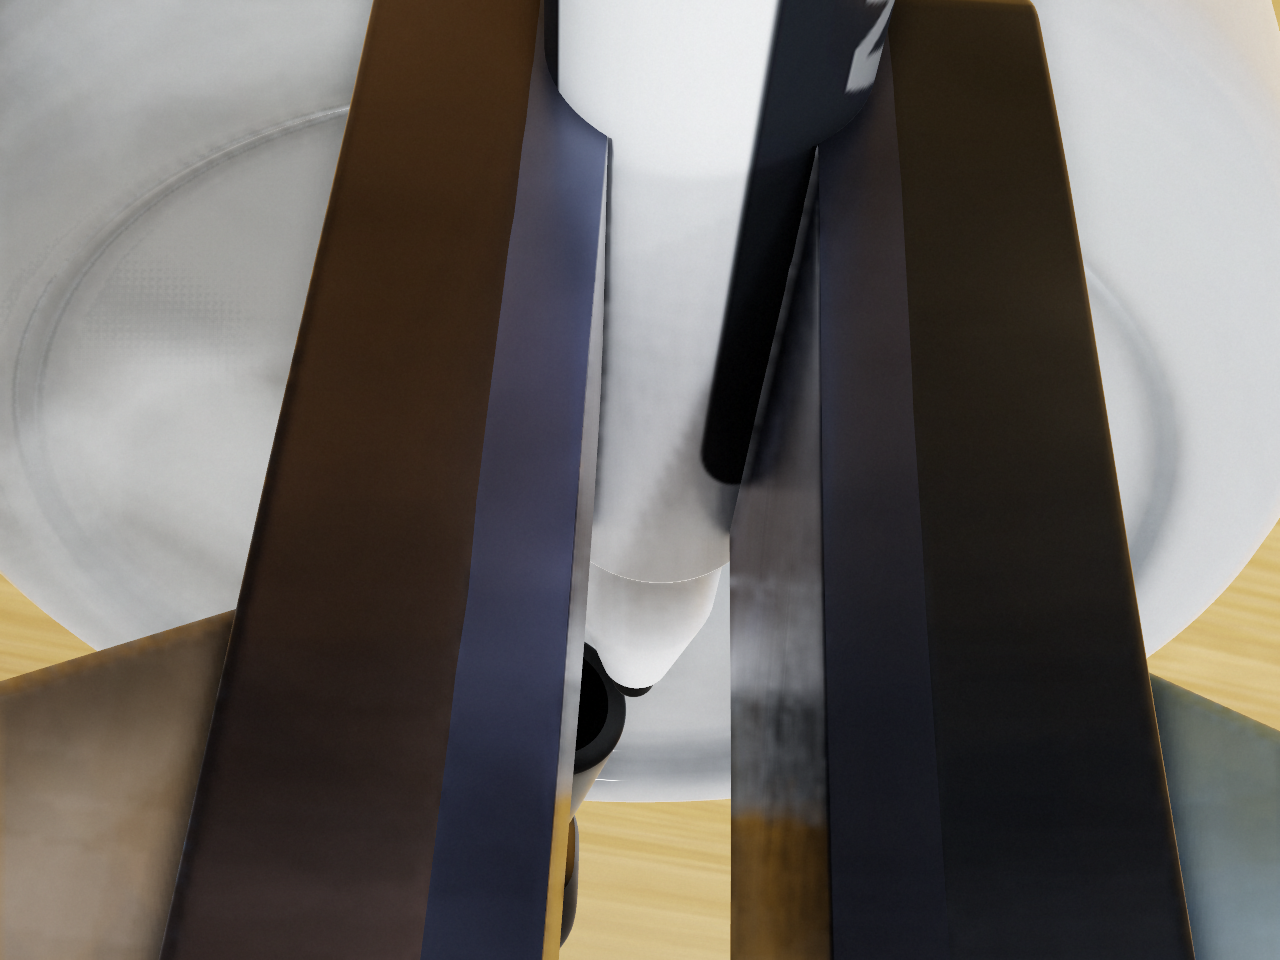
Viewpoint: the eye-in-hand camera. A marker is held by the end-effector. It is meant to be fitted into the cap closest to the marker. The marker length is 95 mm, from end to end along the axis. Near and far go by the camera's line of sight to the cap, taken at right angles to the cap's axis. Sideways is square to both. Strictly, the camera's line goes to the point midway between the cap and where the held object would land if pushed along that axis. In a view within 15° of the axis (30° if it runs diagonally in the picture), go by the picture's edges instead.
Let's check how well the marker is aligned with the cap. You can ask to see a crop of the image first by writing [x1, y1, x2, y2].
[350, 280, 980, 910]
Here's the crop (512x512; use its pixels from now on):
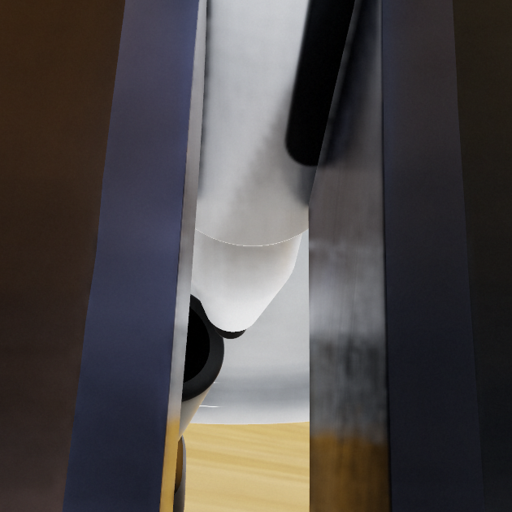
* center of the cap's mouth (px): (161, 339)
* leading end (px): (229, 333)
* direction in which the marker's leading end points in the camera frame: [-0.06, 0.54, 0.84]
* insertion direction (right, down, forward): [-0.27, 0.57, 0.77]
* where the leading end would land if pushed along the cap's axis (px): (207, 369)
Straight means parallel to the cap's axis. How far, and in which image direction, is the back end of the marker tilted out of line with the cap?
10.0° to the left
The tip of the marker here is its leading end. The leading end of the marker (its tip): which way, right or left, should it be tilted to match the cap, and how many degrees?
Left, 10.0°
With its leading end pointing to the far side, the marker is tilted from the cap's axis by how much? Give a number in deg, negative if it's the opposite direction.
8.4
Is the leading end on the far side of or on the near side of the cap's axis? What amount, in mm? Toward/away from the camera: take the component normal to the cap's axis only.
near side, 0.3 mm
